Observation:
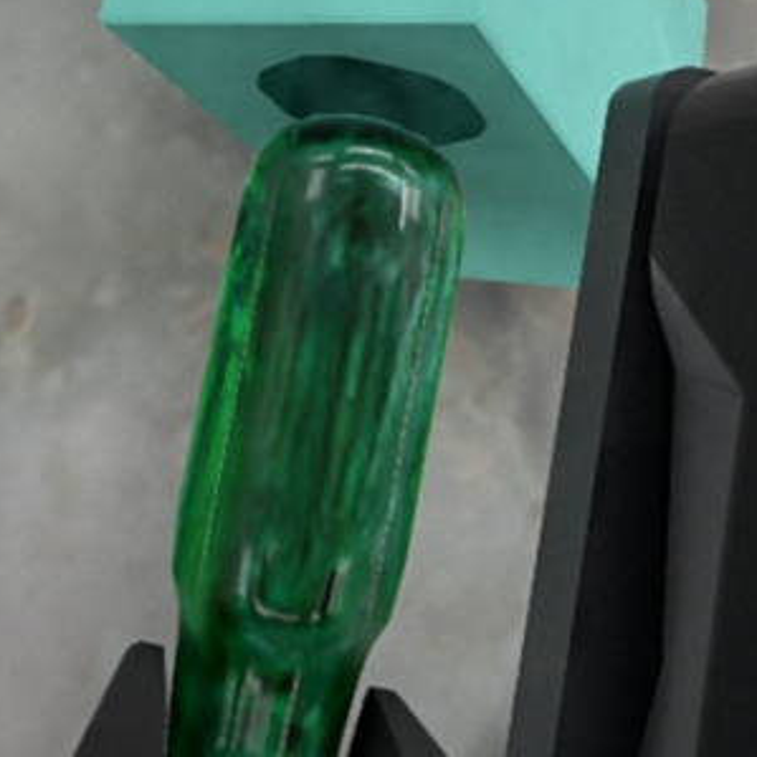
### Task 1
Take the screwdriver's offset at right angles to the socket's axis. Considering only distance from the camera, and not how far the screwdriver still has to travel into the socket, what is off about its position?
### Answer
It is too close to the camera
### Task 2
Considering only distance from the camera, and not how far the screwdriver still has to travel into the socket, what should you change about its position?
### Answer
Move it farther from the camera
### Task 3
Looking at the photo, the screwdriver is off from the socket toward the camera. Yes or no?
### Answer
Yes
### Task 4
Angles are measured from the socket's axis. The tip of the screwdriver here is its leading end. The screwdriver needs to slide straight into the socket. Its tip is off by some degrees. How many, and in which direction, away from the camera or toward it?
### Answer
13 degrees, toward the camera.
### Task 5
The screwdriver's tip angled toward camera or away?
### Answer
toward
